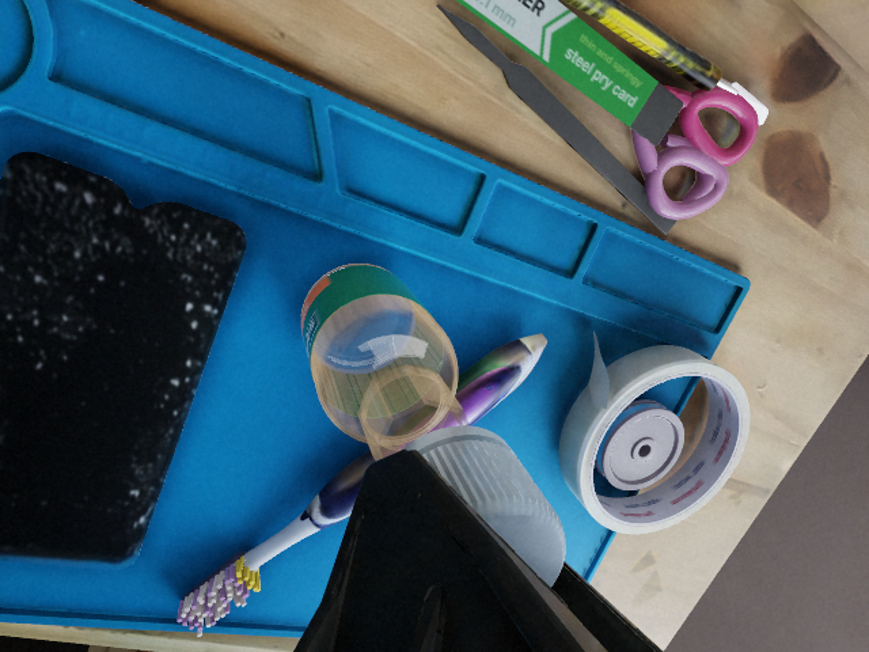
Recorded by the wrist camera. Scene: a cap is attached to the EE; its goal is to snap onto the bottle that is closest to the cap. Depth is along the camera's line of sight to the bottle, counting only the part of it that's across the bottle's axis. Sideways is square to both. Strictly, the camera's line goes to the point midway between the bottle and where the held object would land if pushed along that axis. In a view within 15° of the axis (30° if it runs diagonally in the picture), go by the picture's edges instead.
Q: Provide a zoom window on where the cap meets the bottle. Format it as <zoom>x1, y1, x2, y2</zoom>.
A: <zoom>340, 320, 600, 580</zoom>
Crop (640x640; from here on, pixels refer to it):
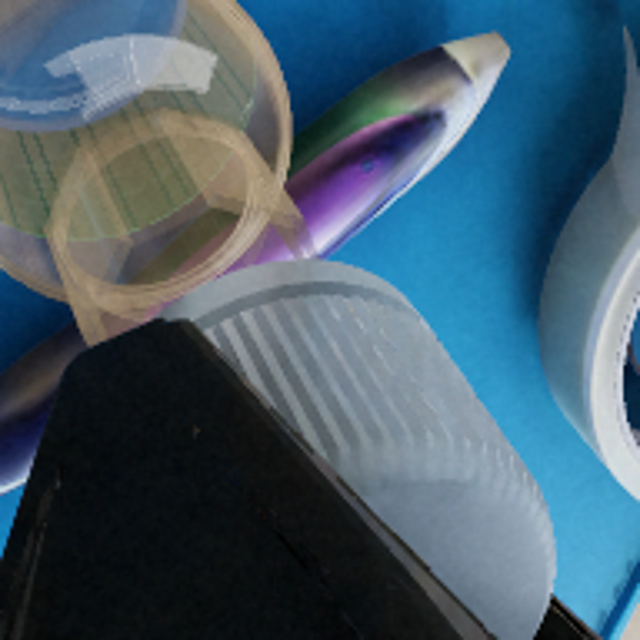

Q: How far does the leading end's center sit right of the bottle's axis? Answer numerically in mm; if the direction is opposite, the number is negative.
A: 0

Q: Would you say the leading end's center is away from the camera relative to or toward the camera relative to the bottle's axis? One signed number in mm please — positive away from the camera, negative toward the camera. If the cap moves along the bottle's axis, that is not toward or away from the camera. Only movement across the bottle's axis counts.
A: -4

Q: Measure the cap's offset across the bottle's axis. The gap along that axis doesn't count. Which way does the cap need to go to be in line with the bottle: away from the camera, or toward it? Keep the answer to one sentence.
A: It needs to go away from the camera.

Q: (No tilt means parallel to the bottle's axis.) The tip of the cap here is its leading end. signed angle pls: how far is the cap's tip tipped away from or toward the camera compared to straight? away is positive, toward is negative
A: -4°

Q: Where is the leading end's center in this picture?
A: (263, 416)

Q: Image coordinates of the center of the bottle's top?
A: (210, 311)

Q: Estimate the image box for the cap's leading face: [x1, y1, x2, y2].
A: [81, 258, 432, 561]

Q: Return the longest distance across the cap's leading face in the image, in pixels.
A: 375 px

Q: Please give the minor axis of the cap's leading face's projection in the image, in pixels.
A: 272 px

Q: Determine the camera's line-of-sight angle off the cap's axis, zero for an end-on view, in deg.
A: 45°

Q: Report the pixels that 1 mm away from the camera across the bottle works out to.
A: 8.1

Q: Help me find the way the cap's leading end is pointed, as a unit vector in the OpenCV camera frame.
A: [-0.31, -0.41, 0.86]

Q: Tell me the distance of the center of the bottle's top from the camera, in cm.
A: 14.6 cm

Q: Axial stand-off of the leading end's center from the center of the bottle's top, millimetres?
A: 22 mm

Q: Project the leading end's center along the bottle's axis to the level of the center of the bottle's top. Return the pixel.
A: (193, 279)
